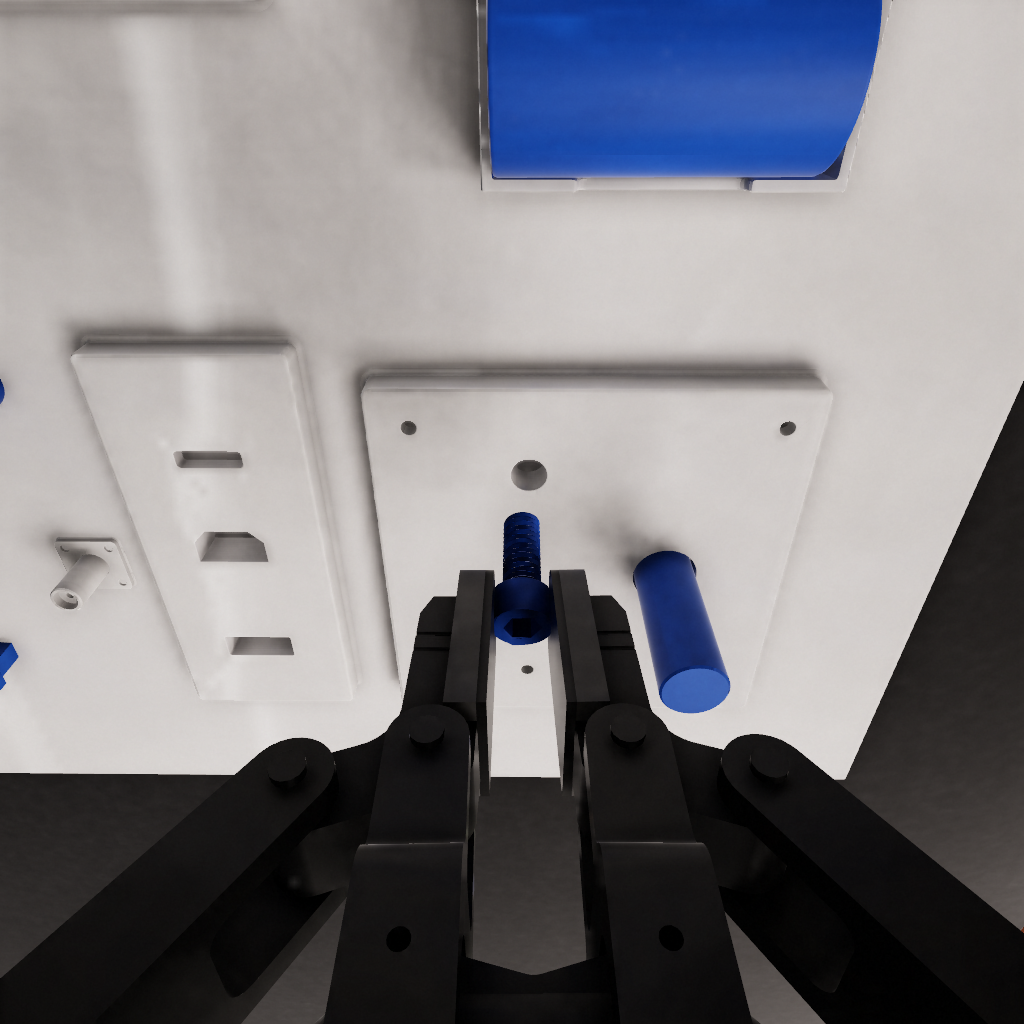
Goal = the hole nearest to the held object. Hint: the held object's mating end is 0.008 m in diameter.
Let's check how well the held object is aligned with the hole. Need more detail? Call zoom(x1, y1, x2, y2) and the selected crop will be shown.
zoom(390, 430, 660, 700)
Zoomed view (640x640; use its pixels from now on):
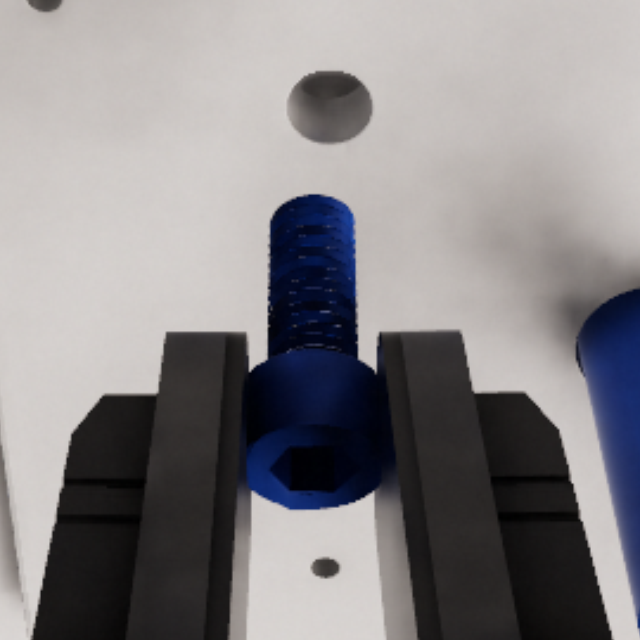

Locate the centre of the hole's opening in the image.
(329, 108)

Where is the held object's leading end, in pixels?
(312, 221)

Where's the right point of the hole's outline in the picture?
(371, 107)

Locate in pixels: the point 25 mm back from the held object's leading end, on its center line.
(313, 437)

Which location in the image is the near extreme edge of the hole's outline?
(329, 71)

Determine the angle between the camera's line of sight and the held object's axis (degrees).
47°

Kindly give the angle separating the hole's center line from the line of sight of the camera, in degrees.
31°

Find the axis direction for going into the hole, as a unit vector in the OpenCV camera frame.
[0.01, -0.56, 0.83]

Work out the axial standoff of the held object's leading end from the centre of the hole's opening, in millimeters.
20.7 mm

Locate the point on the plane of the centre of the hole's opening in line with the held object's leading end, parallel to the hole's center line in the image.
(311, 108)

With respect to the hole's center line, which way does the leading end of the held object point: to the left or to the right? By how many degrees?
0°

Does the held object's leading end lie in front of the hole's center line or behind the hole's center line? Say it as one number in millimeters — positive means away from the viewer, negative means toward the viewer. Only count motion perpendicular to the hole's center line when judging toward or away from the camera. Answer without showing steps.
0.0

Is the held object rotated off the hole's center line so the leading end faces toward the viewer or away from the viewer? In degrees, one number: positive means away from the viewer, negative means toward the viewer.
-11
